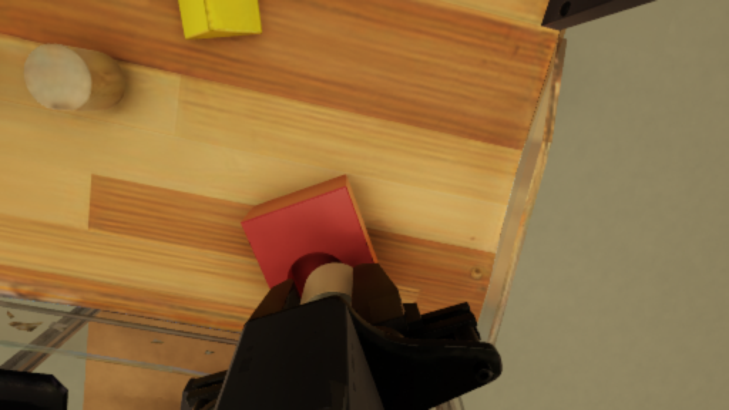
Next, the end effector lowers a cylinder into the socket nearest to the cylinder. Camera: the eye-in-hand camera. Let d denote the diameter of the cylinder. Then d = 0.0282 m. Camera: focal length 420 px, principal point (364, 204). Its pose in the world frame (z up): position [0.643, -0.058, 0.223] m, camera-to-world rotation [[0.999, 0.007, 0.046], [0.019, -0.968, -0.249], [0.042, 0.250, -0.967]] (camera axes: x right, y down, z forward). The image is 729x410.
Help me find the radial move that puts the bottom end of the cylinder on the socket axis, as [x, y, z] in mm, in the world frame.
[-8.8, -3.5, 0.0]

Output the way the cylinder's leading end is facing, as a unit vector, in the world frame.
[0.01, -0.01, -1.00]

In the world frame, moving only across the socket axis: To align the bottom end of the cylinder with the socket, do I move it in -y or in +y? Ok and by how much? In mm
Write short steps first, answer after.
Move right ≈ -8.5 mm, along [1.00, -0.10, 0.00]
Move away from the camera ≈ 4.3 mm, along [-0.10, -1.00, 0.00]
y: -8.5 × -0.1 + 4.3 × -1.0 = -3.4 mm
=> -y, 3.4 mm

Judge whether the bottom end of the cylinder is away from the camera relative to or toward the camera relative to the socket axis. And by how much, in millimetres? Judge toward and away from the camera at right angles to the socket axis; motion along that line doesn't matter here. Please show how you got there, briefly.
Leading end at (335, 291), socket at (318, 281)
Gap along the axis ≈ 18.0 mm
Pushed straight in, it lands at (336, 275)
Its miss has a component of 8.2 px toward the camera
Scale that way ≈ 1.88 px/mm
Offset = 8.2 / 1.88 = 4.4 mm
=> toward, 4.4 mm

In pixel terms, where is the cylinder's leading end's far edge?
(332, 319)

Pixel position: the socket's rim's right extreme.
(349, 284)

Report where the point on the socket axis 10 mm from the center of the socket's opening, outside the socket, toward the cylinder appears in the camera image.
(317, 290)
